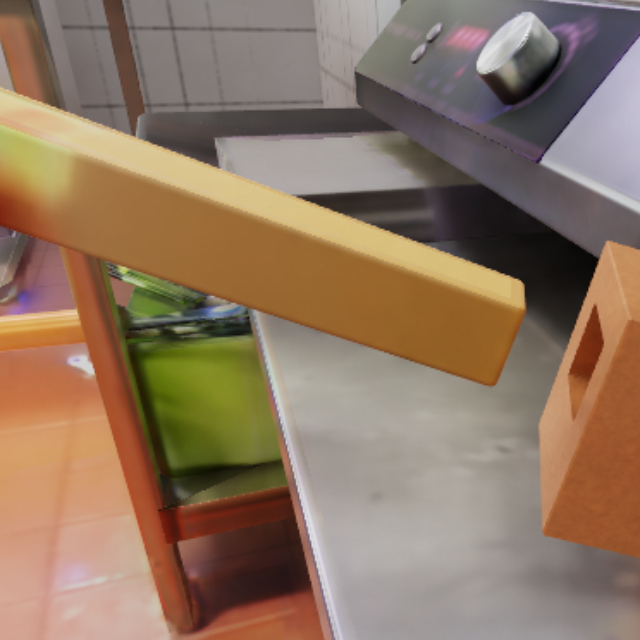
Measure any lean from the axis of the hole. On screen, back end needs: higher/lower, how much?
Lower, 4°
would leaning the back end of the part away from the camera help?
yes
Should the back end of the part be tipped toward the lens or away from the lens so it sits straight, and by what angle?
Away from the lens, 2°
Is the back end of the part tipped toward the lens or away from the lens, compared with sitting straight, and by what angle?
Toward the lens, 2°
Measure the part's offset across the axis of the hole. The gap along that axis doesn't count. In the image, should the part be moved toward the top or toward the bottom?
Bottom
